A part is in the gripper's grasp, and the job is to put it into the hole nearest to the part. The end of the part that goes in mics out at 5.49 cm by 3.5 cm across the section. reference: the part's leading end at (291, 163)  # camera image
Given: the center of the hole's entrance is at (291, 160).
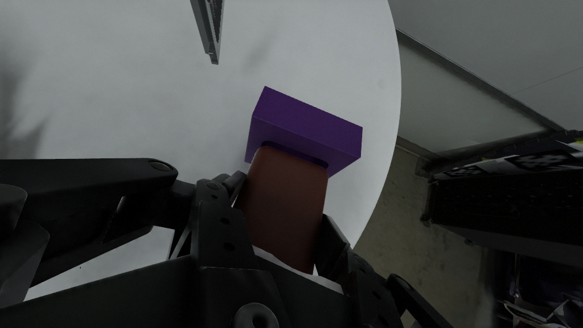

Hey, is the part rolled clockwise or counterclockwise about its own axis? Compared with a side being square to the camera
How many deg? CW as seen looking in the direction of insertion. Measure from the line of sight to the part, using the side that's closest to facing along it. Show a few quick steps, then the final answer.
Across its leading end, its midline runs from (261, 152) to (319, 174)
Square to the camera, that would run from (261, 154) to (321, 172)
So it's rolled about 10° clockwise
=> Clockwise, 10°
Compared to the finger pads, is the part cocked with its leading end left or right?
Left
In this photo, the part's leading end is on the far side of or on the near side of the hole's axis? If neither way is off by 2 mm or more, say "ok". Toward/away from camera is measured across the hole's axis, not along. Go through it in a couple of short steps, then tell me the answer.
Leading end at (291, 163), hole at (291, 160)
Gap along the axis ≈ 6.6 mm
Pushed straight in, it lands at (293, 156)
Its miss has a component of 4.9 px to the near side
Scale that way ≈ 0.59 px/mm
Offset = 4.9 / 0.59 = 8.3 mm
=> Near side
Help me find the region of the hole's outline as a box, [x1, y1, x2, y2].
[256, 137, 332, 178]
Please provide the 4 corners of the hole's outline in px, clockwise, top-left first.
(263, 137), (332, 163), (313, 178), (256, 158)
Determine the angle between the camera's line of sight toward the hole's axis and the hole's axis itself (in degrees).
62°
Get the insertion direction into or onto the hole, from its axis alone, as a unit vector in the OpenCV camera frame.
[0.23, -0.86, 0.45]
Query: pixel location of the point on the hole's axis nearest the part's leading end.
(289, 167)
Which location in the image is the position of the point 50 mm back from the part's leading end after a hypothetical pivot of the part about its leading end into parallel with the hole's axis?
(273, 229)
